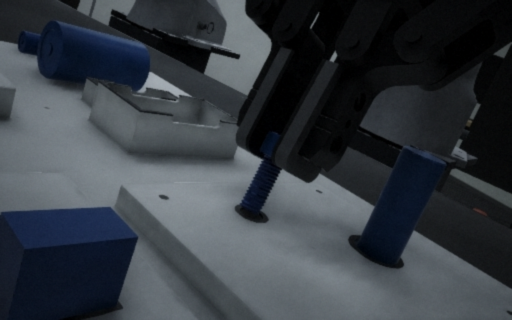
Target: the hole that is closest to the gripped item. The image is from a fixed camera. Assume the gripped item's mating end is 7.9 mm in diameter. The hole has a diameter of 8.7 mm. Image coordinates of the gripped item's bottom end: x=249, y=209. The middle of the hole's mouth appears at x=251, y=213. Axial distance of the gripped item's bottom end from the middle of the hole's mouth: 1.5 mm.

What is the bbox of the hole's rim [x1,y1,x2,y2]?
[239, 207, 263, 219]
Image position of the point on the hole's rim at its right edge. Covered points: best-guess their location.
x=263, y=218
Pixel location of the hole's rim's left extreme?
x=239, y=208
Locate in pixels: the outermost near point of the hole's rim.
x=249, y=217
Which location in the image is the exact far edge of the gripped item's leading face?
x=249, y=208
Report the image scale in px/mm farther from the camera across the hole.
1.1
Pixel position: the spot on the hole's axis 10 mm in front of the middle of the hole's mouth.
x=261, y=188
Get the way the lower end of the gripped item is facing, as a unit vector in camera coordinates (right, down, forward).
[-0.45, 0.89, 0.02]
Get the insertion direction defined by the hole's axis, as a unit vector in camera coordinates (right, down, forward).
[-0.34, 0.90, 0.27]
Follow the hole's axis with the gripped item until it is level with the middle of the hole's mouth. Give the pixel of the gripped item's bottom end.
x=247, y=213
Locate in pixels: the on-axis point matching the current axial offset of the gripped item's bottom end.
x=253, y=209
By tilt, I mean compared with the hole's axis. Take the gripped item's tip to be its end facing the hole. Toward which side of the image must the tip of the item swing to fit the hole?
Right
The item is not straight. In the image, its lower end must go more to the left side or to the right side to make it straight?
right
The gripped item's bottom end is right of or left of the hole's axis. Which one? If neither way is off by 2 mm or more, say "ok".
ok
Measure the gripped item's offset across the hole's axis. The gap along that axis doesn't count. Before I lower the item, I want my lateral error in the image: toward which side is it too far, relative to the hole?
The left.
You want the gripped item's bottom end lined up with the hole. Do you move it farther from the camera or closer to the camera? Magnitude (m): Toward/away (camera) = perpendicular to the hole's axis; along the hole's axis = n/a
0.0014 m farther
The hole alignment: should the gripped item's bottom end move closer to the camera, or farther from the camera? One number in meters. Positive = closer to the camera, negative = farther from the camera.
-0.0014
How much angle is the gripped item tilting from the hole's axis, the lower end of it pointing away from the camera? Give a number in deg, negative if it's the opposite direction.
-15
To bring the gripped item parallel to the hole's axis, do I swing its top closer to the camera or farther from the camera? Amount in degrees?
15° closer
